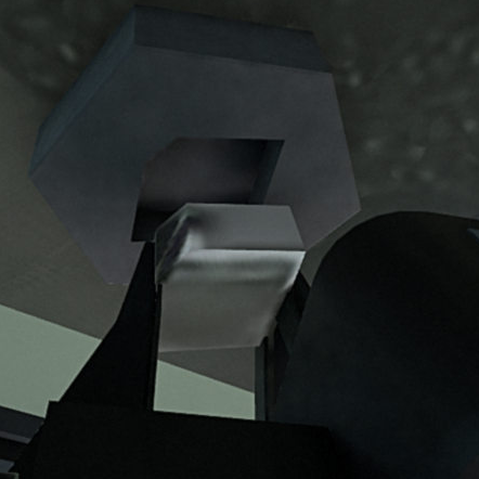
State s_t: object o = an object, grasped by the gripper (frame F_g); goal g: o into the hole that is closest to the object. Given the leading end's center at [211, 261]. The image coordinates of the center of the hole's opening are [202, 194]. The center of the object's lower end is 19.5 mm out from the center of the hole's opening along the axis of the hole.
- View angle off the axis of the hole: 40.6 degrees
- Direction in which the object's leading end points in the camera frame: [-0.06, -0.53, 0.84]
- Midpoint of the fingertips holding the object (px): [213, 269]
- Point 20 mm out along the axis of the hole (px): [207, 244]
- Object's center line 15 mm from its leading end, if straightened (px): [215, 305]

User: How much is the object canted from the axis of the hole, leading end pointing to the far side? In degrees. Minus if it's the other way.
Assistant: 10.7

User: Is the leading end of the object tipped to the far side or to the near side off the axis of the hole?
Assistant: Far side
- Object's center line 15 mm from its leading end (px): [215, 297]
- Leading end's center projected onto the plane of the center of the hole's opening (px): [206, 212]

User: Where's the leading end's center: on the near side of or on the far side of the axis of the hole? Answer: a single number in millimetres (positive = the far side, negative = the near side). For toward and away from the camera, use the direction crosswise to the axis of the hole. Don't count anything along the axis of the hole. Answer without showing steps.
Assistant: 7.0

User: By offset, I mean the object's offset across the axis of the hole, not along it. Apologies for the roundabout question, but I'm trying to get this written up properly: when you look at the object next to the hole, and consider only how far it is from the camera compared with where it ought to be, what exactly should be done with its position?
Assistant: Move it closer to the camera
